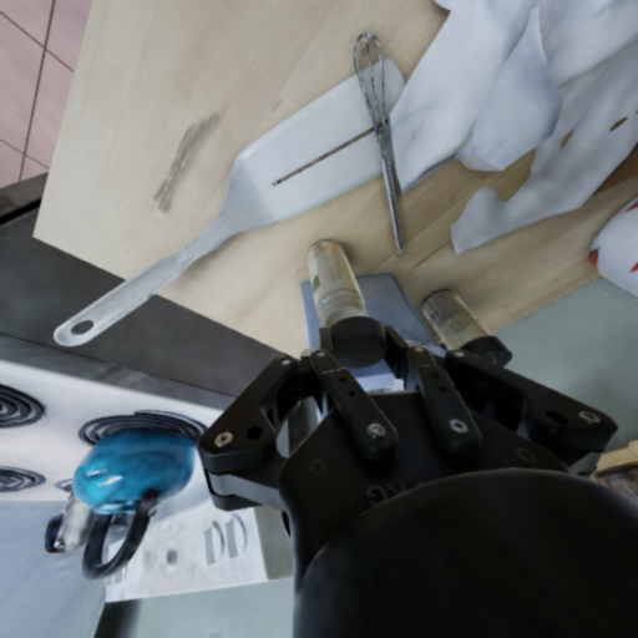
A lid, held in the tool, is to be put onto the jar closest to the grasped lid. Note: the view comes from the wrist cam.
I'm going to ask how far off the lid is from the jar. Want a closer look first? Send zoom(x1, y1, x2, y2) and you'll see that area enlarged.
zoom(280, 270, 410, 400)
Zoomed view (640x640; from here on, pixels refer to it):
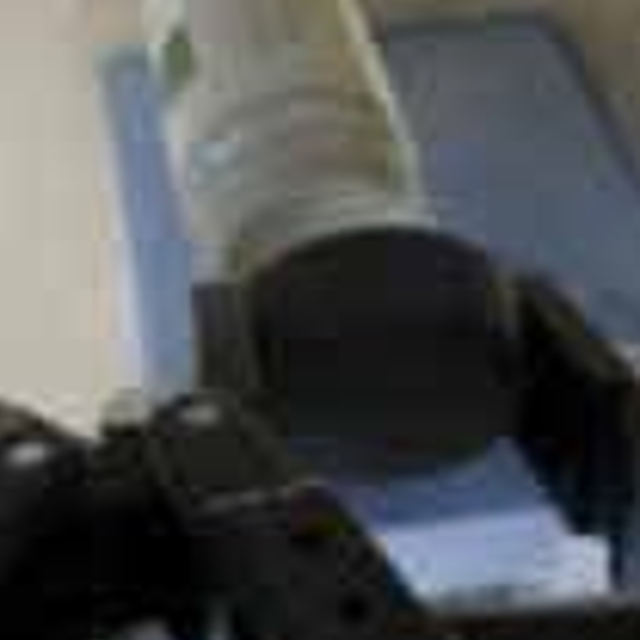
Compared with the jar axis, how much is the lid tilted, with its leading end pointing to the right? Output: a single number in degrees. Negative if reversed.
+7
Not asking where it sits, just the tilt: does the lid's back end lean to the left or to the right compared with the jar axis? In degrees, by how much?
7° left
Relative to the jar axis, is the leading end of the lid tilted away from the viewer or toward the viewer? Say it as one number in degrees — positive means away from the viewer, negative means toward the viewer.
-1
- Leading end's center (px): (369, 321)
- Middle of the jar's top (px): (321, 268)
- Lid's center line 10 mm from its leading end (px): (378, 376)
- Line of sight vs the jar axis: 48°
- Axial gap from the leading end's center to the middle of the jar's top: 11.6 mm
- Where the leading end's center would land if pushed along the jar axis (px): (350, 264)
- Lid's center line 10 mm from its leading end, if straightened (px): (386, 374)
